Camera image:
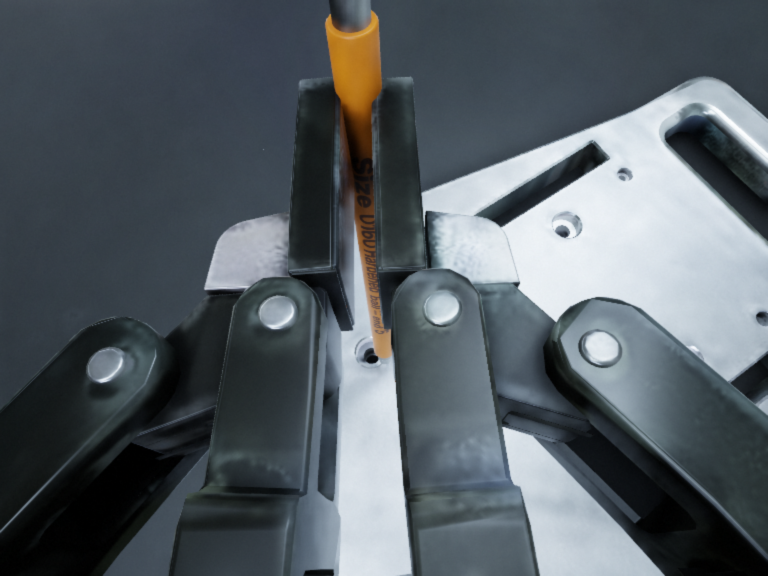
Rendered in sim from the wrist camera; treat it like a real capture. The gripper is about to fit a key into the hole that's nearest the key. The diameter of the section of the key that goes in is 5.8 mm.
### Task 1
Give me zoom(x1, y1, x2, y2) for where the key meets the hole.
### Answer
zoom(340, 290, 440, 390)
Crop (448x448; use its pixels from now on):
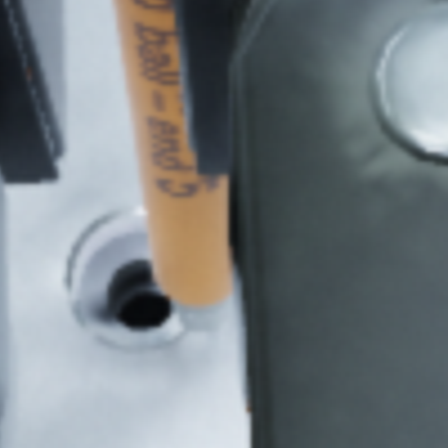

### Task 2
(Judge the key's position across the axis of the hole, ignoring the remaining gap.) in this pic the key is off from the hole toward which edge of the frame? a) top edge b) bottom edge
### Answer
b

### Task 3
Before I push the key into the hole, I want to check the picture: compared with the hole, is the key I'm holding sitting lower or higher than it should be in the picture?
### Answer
lower

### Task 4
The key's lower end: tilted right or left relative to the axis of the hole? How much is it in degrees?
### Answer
right, 1 degree

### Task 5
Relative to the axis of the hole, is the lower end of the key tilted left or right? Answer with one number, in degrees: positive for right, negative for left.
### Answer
+1

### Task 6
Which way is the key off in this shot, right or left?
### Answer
It's off to the right.

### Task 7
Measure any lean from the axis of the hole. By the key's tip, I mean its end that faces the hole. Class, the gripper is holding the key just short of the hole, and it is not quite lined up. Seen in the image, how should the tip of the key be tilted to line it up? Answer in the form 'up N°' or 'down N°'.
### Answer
up 8°

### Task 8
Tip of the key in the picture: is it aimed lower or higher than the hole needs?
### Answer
lower
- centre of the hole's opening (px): (138, 278)
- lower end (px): (204, 311)
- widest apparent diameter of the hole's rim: 135 px
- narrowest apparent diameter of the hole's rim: 132 px
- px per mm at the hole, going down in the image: 11.1

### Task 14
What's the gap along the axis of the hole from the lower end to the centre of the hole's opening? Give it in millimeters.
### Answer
Unclear when looking along the axis: probably 0 to 16 mm. A side view would help.
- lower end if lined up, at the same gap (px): (136, 270)
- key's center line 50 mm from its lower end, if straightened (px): (184, 151)
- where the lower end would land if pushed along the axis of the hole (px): (205, 318)
